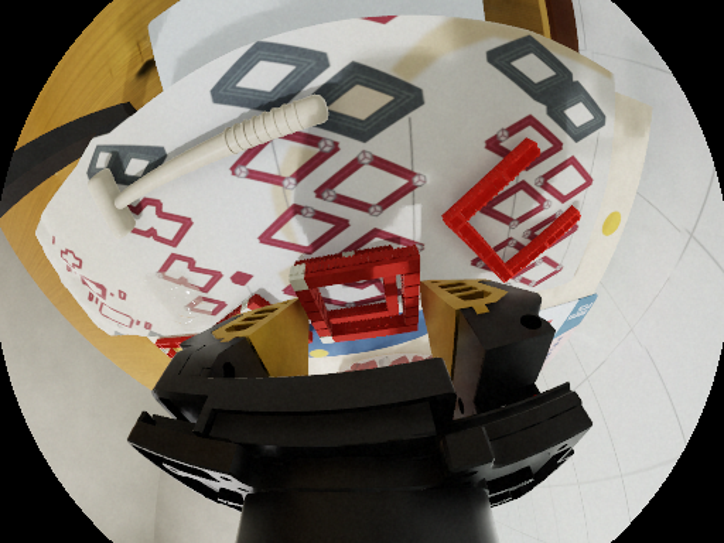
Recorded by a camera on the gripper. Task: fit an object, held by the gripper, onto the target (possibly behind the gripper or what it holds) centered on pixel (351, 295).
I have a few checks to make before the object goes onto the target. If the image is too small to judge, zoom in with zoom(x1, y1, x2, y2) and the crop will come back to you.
zoom(250, 140, 510, 400)
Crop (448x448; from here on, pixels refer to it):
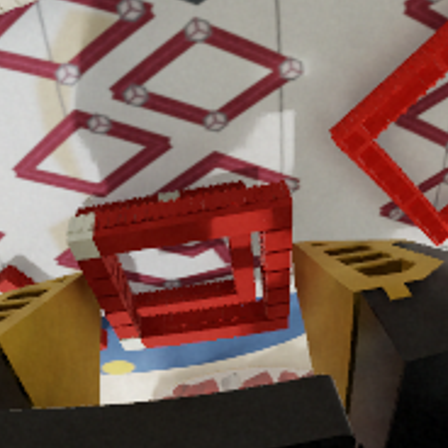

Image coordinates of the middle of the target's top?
(173, 268)

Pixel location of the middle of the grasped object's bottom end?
(191, 270)

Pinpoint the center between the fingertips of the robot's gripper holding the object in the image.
(193, 280)

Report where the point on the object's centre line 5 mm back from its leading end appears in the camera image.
(192, 284)

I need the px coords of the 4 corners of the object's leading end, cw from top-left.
(65, 212), (287, 179), (285, 312), (125, 332)

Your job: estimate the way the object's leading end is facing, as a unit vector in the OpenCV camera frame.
[-0.05, -0.71, 0.71]

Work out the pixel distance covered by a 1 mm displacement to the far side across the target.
1.9

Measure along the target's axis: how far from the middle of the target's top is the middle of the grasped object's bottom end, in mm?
18.1 mm

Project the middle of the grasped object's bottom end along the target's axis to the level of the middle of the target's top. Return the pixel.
(189, 229)

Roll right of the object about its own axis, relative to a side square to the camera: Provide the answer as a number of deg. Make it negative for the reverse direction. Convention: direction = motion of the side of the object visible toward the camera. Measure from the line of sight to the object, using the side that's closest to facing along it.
-6.3

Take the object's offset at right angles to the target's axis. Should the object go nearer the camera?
No

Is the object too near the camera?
Yes

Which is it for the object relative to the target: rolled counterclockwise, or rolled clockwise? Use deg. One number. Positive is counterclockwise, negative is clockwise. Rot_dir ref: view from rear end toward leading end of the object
-0.9

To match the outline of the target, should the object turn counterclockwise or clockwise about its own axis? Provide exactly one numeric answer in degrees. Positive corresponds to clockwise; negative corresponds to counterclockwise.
-0.9

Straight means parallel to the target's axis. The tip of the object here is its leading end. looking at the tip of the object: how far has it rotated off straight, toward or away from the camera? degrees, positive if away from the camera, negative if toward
-3.3°

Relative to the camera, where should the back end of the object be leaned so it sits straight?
Toward the camera

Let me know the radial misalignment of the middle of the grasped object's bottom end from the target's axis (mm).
18.7
